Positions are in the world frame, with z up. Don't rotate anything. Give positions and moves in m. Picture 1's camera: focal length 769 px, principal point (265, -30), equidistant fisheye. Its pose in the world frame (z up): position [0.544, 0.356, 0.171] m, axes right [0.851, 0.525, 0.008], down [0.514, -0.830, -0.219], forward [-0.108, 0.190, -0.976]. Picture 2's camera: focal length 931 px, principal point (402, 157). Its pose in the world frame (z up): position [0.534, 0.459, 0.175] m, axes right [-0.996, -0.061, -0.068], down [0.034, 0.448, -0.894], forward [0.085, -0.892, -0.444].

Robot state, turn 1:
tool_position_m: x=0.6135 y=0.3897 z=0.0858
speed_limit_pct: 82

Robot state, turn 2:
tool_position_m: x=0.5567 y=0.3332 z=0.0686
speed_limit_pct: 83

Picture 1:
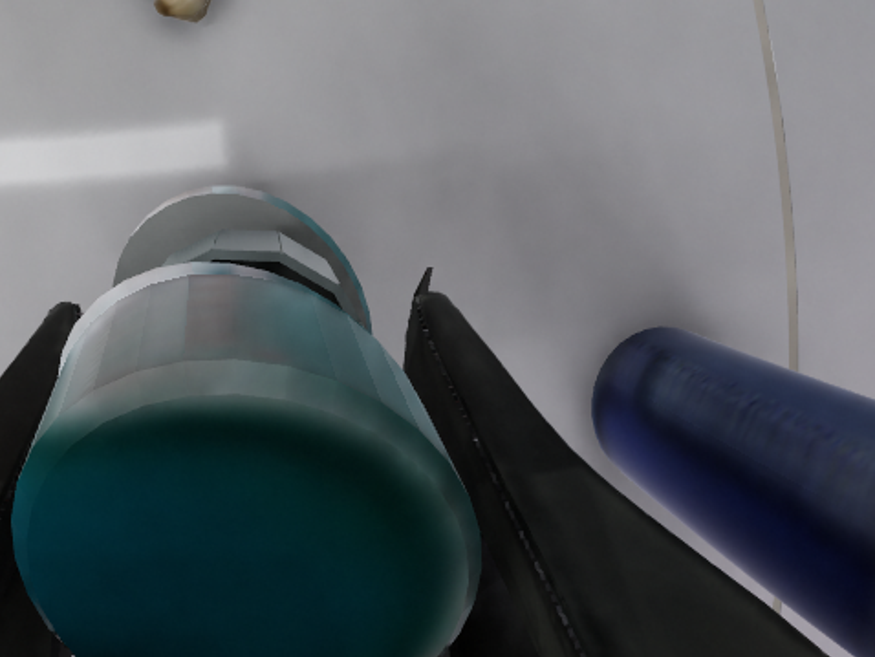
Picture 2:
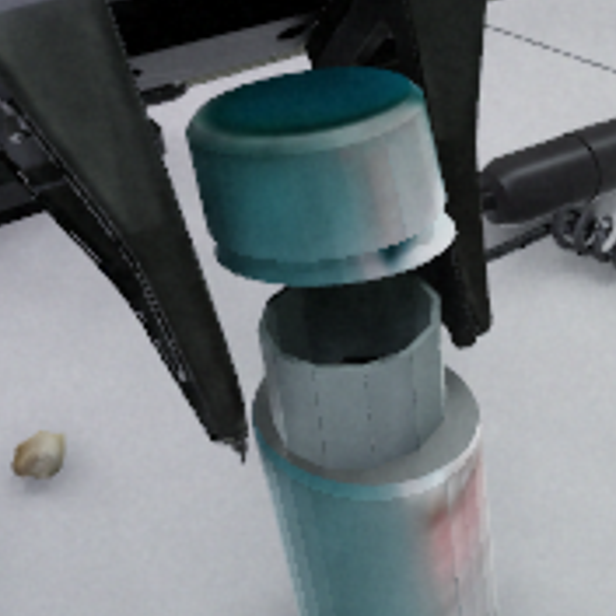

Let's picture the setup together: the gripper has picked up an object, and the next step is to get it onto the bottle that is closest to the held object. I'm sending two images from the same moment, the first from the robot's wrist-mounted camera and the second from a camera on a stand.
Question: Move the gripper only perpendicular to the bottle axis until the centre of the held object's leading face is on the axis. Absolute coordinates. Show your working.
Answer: Now at x=0.5567 y=0.3332 z=0.0686
Move by x=-0.0021 y=0.0042 z=0.0000
x: 0.5567 - 0.0021 = 0.5546
y: 0.3332 + 0.0042 = 0.3374
z: 0.0686 + 0.0000 = 0.0686
Final answer: x=0.5546 y=0.3374 z=0.0686
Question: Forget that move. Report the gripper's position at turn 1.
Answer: x=0.6135 y=0.3897 z=0.0858
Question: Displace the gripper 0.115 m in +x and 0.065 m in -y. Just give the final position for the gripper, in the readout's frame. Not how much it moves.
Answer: x=0.6717 y=0.2682 z=0.0686
